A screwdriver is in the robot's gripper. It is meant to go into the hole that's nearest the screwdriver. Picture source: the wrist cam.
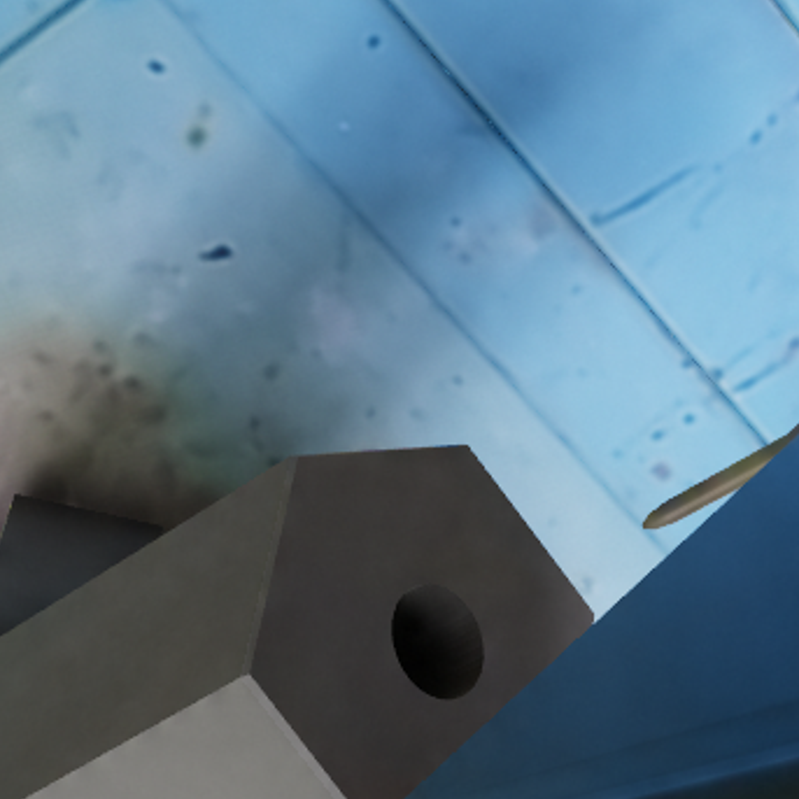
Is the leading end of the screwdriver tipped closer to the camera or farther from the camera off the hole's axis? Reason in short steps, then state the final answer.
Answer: Leading end at (644,526)
10 mm back along its center line: (735,476)
If it were straight, that would be at (730,479)
The difference has a component of 5.8 px farther from the camera
At about 7.16 px/mm, that's 5.8 / 7.16 = 0.8 mm
Its back end leans asin(0.8 / 10) = 5° that way, so its leading end points closer to the camera
So: Closer

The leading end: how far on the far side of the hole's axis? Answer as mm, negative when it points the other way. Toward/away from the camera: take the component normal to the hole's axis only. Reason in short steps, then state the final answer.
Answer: Leading end at (644,526), hole at (438,640)
Gap along the axis ≈ 21.4 mm
Pushed straight in, it lands at (472,618)
Its miss has a component of 40.4 px farther from the camera
Scale that way ≈ 8.35 px/mm
Offset = 40.4 / 8.35 = 4.8 mm
So: 4.8

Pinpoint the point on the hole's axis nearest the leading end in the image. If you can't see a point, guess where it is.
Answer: (612,546)
